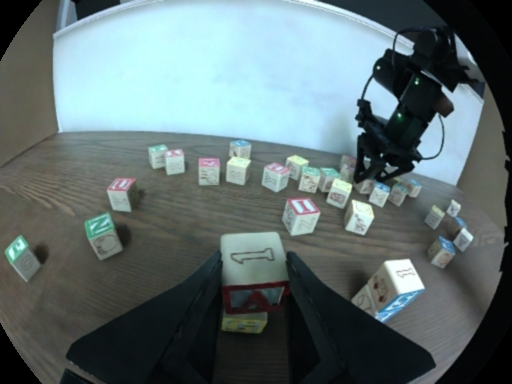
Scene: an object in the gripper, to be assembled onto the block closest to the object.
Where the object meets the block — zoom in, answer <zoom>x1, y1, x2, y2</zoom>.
<zoom>190, 220, 340, 370</zoom>
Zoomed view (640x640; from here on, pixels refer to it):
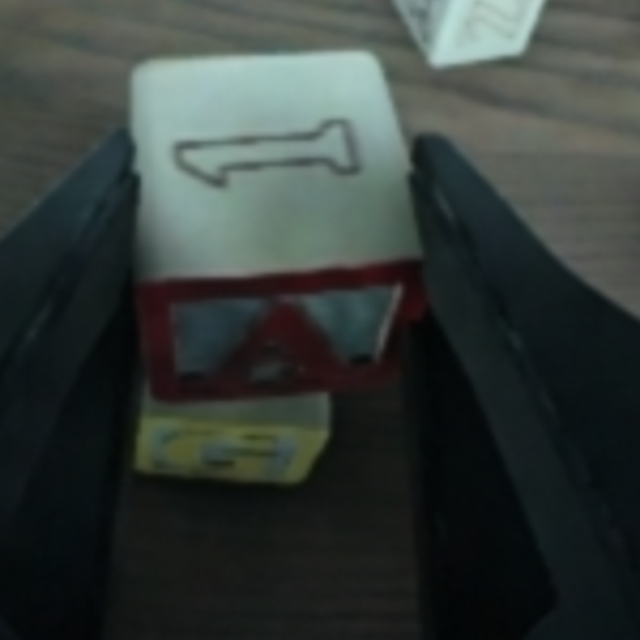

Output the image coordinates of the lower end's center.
(261,296)

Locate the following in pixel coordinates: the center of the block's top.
(234,337)

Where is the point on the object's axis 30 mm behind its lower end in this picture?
(273,152)

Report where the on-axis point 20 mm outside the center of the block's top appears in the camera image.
(247,275)

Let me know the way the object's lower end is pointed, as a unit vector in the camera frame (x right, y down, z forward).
[-0.06, 0.85, 0.52]

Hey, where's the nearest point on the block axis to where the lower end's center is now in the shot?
(250,261)

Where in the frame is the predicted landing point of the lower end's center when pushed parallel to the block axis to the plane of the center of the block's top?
(243,367)

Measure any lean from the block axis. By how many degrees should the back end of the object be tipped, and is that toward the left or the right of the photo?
4.3°, toward the right.

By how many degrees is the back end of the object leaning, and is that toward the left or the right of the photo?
4.3°, toward the left.

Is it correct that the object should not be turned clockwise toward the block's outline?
No

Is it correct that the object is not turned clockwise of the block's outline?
Yes

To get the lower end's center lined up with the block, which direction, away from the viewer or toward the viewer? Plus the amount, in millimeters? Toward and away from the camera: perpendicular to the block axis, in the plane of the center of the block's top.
Away, 5.0 mm

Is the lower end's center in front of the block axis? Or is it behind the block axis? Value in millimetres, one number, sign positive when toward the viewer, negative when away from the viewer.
5.0

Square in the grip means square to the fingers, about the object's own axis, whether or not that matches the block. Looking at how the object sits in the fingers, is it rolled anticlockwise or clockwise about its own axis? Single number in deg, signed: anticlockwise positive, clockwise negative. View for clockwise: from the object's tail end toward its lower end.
8.2

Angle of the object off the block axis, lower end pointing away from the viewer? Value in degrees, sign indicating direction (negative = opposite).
-0.6

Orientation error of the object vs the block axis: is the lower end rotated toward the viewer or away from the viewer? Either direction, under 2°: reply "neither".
neither

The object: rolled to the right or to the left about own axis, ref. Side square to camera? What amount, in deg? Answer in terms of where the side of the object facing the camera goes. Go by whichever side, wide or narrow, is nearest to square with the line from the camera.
Right, 10.6°

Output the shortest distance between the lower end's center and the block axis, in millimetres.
5.5 mm
